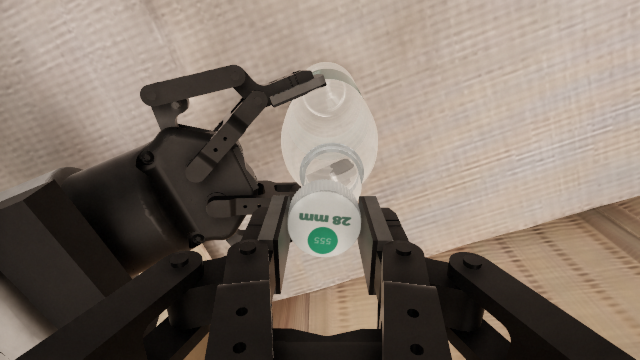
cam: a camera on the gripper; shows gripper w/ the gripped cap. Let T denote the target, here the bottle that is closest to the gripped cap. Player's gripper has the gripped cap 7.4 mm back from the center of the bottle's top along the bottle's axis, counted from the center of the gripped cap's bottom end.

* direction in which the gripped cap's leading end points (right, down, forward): [0.00, -0.30, 0.95]
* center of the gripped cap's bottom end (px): (324, 212)
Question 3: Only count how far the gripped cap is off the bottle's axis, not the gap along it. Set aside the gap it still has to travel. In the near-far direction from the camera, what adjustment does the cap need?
Move it nearer the camera.
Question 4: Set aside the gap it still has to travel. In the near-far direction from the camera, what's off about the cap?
It's too far from the camera.
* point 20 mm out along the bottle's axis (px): (334, 211)
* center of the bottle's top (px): (332, 188)
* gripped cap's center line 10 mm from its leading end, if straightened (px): (324, 224)
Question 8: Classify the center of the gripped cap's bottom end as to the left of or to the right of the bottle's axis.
left
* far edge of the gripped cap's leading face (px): (325, 243)
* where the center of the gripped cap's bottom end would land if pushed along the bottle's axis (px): (323, 203)
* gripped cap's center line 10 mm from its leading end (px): (324, 221)
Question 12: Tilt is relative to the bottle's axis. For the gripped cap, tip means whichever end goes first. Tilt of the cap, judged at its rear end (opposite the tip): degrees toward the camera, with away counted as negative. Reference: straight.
7.6°
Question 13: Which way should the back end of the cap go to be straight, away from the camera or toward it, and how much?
Away from the camera, 7.6 degrees.
